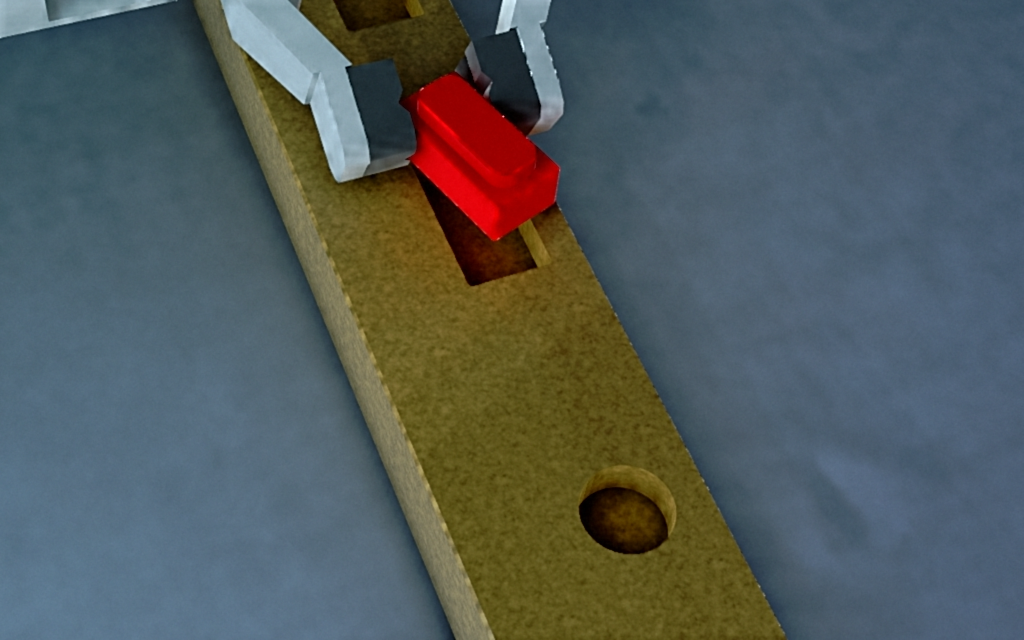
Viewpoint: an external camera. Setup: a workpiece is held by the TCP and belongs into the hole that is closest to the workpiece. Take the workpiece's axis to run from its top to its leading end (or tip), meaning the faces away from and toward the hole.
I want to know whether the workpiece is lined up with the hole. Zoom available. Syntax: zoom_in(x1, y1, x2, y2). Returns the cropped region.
zoom_in(280, 80, 620, 420)
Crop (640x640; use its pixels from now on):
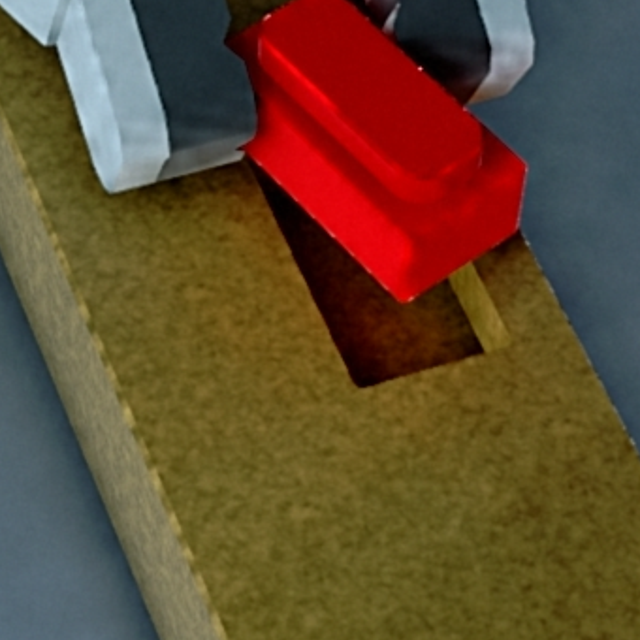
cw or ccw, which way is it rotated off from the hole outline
ccw
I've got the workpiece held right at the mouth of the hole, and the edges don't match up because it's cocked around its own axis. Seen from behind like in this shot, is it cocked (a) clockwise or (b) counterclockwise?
b
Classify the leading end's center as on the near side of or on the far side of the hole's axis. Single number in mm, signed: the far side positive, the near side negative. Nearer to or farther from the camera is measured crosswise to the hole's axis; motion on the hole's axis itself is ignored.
3.2
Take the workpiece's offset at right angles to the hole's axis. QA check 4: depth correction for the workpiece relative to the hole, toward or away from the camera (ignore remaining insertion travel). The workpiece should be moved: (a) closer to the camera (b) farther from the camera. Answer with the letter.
a
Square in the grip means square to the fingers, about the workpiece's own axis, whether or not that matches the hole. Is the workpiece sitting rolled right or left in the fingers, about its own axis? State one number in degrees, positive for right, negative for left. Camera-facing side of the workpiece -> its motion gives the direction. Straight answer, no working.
20
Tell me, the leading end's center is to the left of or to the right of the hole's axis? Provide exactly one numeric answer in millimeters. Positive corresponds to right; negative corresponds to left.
-2.3
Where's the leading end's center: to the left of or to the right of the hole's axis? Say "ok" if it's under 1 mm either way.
left
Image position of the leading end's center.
x=362, y=171
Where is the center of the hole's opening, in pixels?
x=376, y=246
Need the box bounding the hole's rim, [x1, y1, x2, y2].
[243, 111, 513, 389]
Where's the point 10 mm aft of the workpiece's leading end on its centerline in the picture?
x=368, y=108
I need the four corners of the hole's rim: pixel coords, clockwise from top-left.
x=243, y=151, x=394, y=111, x=513, y=344, x=356, y=389
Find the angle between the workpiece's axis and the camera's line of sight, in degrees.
40°
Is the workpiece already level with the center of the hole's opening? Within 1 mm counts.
no
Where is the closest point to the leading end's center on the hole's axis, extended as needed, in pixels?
x=381, y=197
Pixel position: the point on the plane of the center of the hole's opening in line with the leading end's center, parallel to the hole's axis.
x=357, y=220
